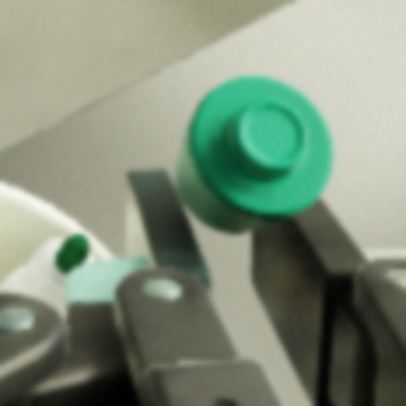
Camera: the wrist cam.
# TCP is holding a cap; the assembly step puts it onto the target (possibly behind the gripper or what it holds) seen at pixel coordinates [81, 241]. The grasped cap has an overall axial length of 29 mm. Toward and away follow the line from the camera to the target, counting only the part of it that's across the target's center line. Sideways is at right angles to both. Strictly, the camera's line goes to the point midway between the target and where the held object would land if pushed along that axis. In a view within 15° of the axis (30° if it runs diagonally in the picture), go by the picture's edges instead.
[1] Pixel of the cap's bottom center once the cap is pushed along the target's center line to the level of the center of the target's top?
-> (158, 261)
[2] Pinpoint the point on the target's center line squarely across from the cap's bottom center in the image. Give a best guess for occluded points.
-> (140, 156)
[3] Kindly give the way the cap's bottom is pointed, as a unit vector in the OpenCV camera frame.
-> [0.00, 0.32, 0.95]
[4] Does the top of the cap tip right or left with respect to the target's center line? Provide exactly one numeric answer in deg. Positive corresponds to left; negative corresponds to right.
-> +2
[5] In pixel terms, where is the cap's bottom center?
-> (228, 180)
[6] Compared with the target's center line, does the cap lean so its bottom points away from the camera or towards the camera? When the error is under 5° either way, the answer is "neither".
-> away
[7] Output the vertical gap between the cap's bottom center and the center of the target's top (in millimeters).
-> 28.6
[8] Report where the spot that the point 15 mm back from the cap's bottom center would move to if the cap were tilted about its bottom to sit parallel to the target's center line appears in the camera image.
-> (273, 127)
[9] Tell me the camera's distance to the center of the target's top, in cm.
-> 17.9 cm
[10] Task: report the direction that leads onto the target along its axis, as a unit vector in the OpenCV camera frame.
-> [-0.26, 0.57, 0.78]
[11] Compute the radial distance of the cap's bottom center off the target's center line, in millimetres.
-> 13.9
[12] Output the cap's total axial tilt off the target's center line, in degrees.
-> 23
